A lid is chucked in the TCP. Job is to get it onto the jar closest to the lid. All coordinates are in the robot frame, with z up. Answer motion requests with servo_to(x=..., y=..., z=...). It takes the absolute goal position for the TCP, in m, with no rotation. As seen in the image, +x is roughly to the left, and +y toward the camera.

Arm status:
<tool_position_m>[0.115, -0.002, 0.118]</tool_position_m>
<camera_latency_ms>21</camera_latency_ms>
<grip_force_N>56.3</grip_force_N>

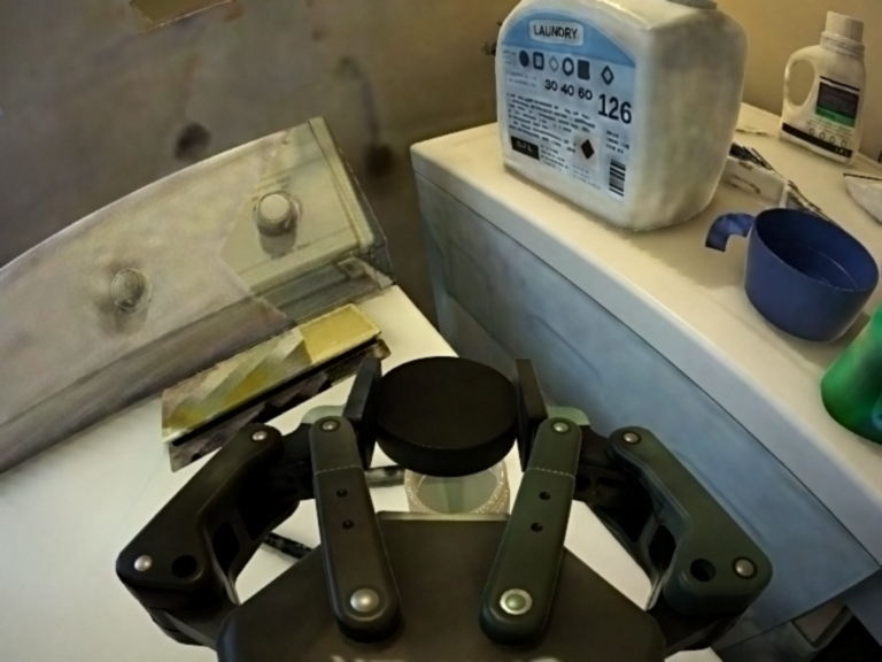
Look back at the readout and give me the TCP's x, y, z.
[0.115, -0.002, 0.118]
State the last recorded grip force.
56.3 N
